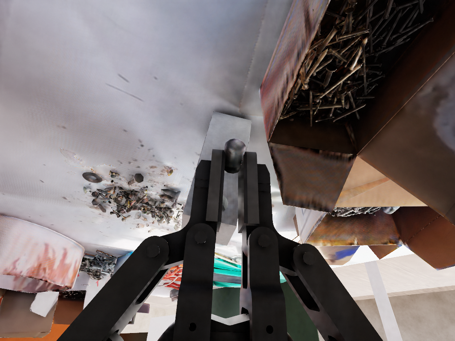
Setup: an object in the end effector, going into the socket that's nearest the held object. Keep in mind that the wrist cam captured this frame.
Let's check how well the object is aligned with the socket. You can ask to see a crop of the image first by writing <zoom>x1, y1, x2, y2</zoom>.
<zoom>170, 120, 290, 240</zoom>
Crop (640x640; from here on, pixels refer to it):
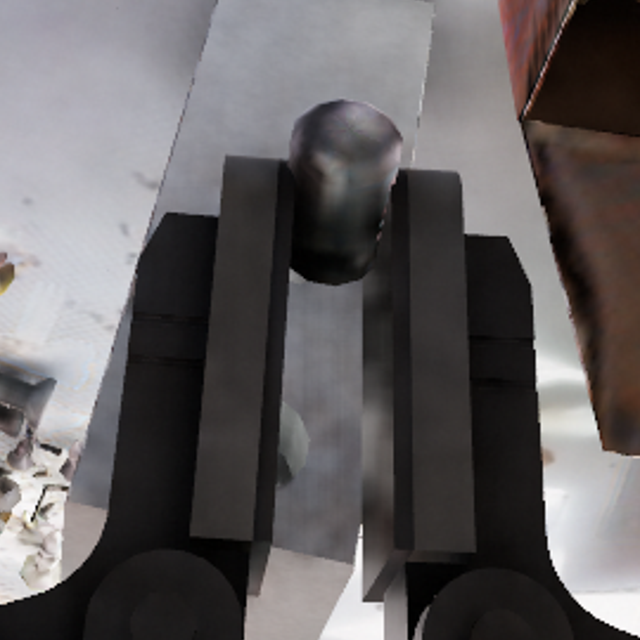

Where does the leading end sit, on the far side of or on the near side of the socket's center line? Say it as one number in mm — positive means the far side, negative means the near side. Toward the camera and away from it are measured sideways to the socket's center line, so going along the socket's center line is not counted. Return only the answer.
10

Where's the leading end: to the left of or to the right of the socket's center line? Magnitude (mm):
Right, 2 mm

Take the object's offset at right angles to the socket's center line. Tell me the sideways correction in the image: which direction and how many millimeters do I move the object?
Left, 2 mm

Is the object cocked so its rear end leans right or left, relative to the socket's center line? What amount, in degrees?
Left, 5°

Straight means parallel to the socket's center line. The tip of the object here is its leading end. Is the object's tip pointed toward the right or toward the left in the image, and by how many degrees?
Toward the right, 5°

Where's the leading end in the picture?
(329, 244)

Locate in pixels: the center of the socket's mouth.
(253, 439)

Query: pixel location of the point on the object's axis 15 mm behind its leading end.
(346, 145)

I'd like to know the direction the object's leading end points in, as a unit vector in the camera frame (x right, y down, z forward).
[-0.08, 0.58, 0.81]

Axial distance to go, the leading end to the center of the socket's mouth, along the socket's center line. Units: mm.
25 mm

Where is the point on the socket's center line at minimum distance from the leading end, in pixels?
(290, 316)

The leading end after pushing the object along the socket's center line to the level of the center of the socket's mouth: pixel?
(288, 372)
